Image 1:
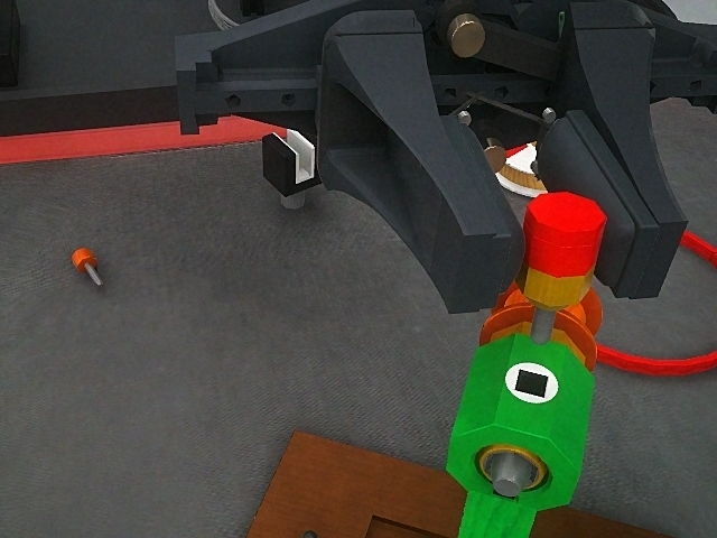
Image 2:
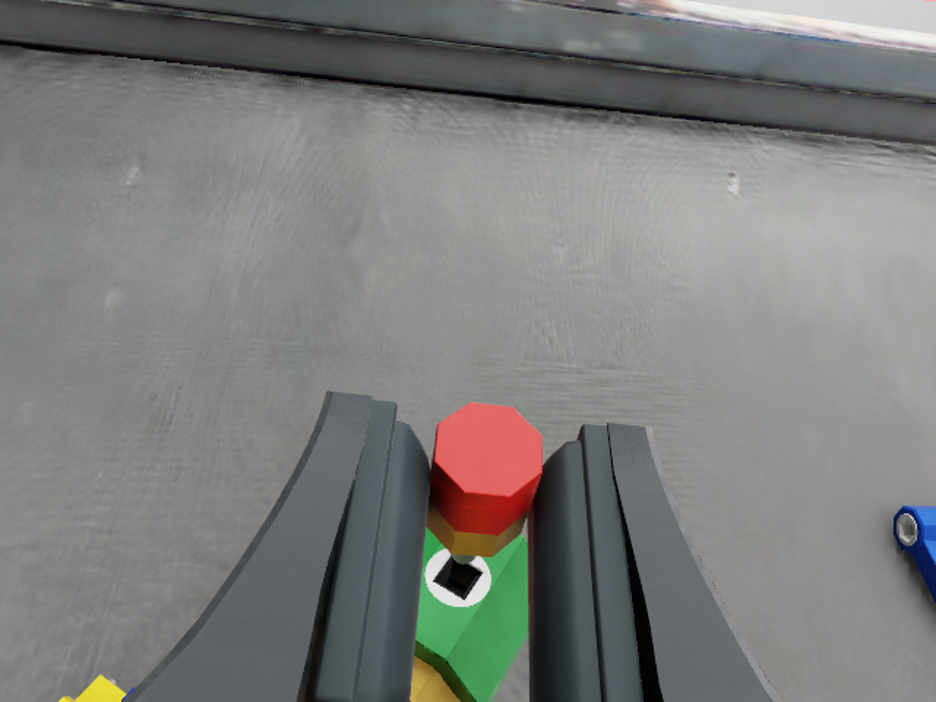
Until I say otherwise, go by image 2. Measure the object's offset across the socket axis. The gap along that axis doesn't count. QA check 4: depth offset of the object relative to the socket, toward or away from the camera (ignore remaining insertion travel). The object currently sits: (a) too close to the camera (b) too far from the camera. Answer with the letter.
a
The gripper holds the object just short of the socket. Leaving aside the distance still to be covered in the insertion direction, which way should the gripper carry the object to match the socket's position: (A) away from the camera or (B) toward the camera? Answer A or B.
A
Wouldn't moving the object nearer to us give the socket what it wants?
No
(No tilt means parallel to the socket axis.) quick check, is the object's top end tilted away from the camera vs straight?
no
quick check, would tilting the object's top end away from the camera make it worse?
no
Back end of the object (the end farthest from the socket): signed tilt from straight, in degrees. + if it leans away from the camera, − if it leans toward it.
-7°
